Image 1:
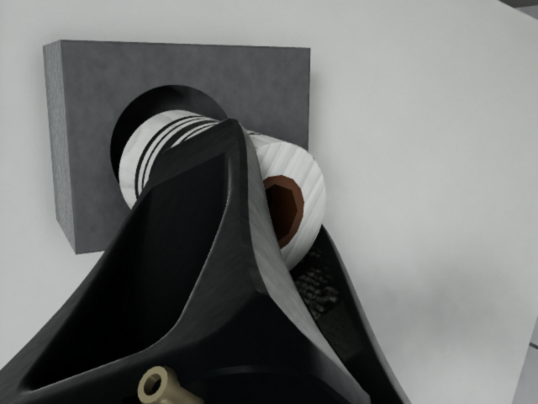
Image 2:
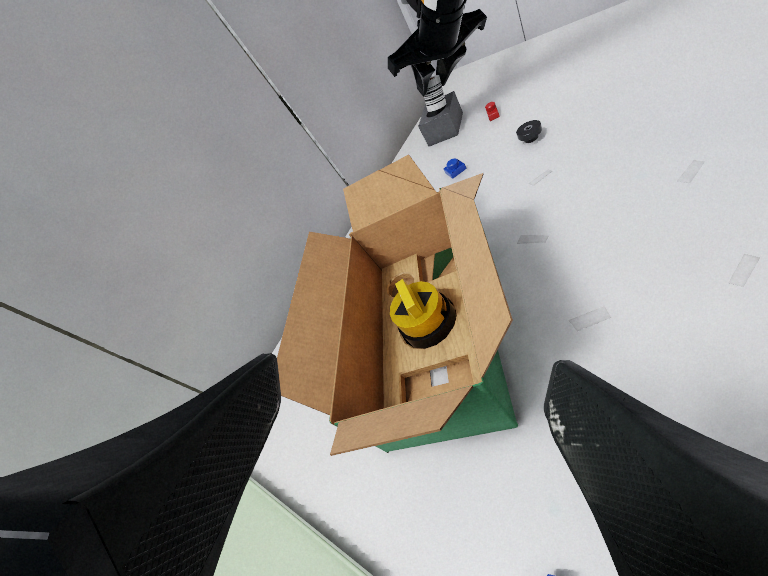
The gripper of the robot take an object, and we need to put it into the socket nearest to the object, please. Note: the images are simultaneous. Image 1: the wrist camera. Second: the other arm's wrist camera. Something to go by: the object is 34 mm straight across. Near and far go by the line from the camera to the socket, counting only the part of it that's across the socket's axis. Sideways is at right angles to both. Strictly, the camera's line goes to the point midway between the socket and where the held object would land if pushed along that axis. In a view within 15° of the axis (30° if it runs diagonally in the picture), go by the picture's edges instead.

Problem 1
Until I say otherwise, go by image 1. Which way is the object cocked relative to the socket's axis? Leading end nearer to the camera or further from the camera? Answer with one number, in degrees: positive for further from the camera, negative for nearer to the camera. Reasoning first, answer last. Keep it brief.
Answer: If it were straight, the object would be seen about 20° from end-on
It's seen about 32° from end-on
Its tail end leans 32 - 20 = 12° further from the camera, so its leading end points nearer to the camera
=> -12
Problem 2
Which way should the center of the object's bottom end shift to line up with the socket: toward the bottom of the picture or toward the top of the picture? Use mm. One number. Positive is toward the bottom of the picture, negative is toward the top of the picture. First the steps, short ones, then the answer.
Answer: Leading end at (174, 168), socket at (176, 150)
Gap along the axis ≈ 5.0 mm
Pushed straight in, it lands at (168, 166)
Its miss has a component of 16.8 px toward the bottom of the picture
Scale that way ≈ 3.37 px/mm
Offset = 16.8 / 3.37 = 5.0 mm
=> -5.0
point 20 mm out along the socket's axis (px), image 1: (199, 160)
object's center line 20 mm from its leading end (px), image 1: (211, 186)
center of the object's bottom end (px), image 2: (437, 107)
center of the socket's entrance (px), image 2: (436, 110)
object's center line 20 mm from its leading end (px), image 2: (433, 95)
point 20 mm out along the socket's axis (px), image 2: (431, 99)
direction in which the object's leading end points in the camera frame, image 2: [0.37, 0.73, 0.58]
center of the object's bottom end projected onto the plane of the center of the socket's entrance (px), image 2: (438, 109)
